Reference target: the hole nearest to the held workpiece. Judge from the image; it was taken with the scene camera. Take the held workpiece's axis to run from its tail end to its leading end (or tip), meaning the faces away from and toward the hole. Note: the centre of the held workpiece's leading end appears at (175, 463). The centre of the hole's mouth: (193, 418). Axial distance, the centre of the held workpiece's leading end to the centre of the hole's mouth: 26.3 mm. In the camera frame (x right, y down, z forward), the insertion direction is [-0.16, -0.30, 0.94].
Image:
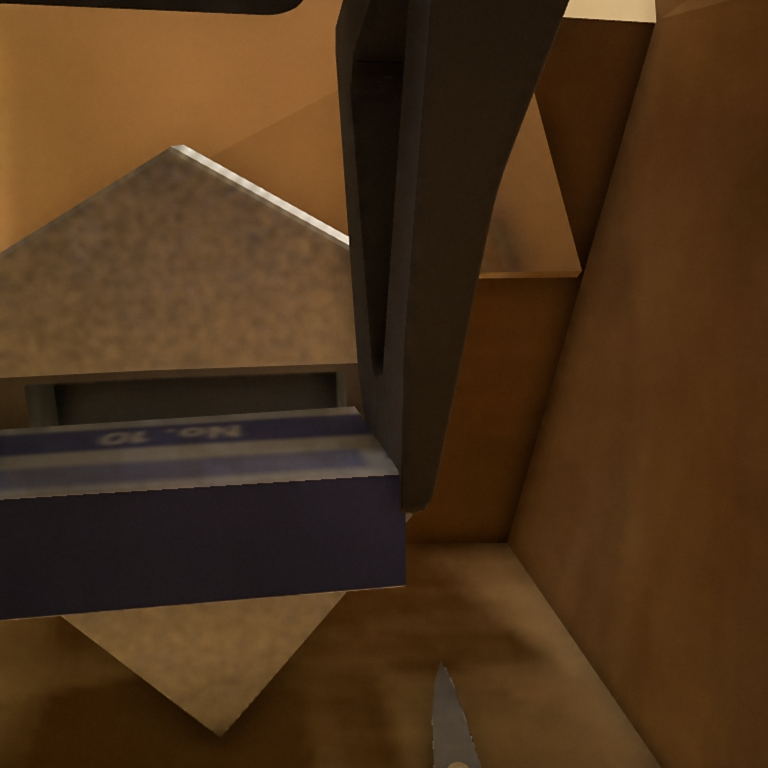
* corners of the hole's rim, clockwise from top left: (23, 384), (346, 368), (347, 448), (36, 469)
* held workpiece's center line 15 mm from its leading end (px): (162, 506)
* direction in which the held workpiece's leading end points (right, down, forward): [-0.16, -0.23, 0.96]
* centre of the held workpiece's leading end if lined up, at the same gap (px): (180, 485)
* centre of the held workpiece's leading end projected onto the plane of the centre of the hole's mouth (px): (189, 400)

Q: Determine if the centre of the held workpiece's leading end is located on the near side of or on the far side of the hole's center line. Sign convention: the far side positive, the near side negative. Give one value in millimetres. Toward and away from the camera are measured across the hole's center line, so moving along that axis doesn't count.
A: -3.0

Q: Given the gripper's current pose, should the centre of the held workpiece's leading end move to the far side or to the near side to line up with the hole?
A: far side

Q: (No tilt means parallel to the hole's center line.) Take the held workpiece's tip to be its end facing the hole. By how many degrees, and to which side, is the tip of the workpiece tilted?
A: 1.5° to the right

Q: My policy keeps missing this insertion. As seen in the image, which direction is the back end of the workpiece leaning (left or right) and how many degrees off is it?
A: Left, 1.5 degrees

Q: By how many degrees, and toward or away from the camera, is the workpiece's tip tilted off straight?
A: 4.2 degrees, away from the camera.

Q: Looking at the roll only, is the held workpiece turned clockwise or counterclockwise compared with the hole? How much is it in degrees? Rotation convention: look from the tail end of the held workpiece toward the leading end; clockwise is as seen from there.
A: counterclockwise, 0.4°

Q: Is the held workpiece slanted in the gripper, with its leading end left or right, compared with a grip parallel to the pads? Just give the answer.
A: right
